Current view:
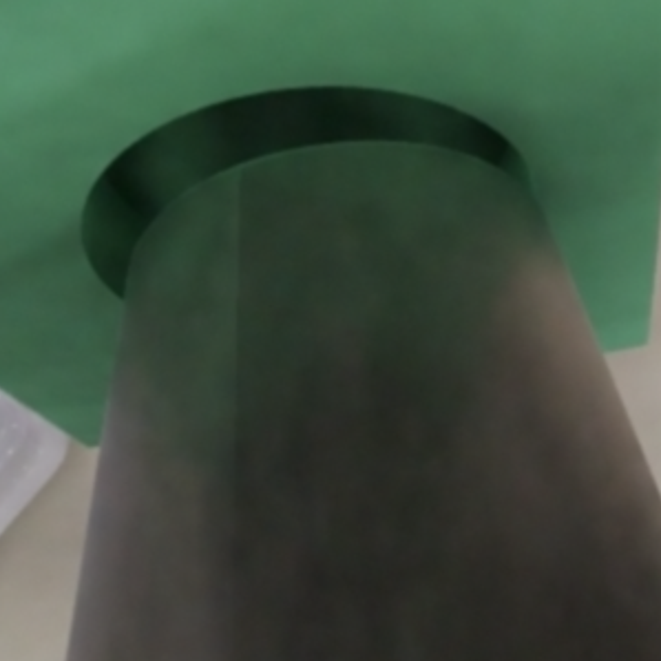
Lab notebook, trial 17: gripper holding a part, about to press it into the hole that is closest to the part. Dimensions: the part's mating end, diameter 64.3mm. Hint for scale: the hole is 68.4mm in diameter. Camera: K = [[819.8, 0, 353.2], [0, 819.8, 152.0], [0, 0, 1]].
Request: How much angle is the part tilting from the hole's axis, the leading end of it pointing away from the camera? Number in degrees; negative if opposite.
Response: -3

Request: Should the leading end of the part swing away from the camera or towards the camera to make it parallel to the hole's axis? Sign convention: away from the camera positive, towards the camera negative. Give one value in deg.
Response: 3

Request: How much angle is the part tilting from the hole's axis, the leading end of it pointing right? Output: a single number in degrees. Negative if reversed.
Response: -1

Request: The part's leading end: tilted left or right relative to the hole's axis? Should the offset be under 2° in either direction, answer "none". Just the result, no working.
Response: none

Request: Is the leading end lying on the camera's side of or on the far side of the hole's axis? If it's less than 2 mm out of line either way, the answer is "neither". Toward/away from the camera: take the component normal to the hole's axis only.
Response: neither
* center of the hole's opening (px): [315, 242]
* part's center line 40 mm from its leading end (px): [374, 544]
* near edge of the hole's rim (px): [298, 87]
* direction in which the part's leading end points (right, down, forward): [-0.11, -0.80, 0.59]
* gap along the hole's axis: 3.1 mm
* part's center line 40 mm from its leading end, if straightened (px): [368, 541]
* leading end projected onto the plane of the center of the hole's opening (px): [339, 240]
